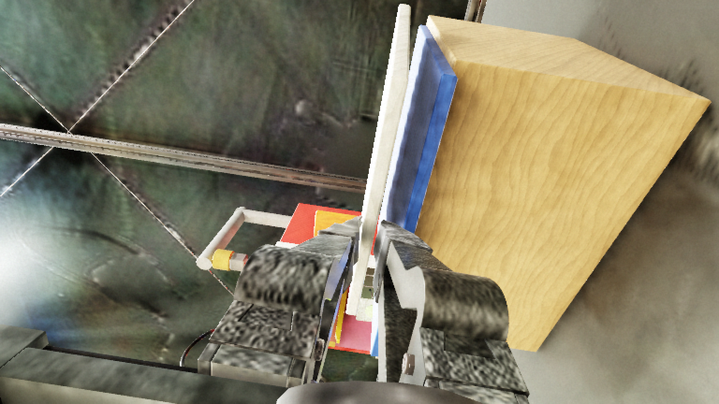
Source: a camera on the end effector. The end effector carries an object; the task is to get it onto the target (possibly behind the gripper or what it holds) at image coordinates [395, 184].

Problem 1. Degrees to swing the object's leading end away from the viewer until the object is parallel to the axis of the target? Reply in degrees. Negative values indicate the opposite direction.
1

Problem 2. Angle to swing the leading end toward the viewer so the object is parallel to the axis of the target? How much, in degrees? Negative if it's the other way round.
-1

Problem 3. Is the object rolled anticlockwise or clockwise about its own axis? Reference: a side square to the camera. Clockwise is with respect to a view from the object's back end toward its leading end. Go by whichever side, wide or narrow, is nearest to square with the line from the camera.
Clockwise

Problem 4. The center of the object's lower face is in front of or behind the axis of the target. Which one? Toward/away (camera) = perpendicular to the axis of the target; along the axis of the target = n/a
In front

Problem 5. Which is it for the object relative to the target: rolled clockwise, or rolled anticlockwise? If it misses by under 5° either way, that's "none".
Clockwise

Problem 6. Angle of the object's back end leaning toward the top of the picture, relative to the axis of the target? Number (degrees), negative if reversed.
1

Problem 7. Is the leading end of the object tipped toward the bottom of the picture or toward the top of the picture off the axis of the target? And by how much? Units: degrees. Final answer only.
Down, 1°

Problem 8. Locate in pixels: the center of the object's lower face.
(382, 165)

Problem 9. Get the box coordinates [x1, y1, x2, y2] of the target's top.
[369, 23, 442, 357]

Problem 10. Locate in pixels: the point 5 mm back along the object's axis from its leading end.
(373, 164)

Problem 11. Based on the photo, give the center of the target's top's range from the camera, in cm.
22.6 cm

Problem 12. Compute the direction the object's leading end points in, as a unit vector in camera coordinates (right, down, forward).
[0.99, 0.17, 0.00]

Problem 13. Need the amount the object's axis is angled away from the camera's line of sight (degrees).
88°

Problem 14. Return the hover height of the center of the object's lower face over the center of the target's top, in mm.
11.5 mm

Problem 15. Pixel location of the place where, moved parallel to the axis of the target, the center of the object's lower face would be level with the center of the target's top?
(404, 169)

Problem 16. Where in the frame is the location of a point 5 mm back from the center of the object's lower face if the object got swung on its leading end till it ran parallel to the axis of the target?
(373, 164)
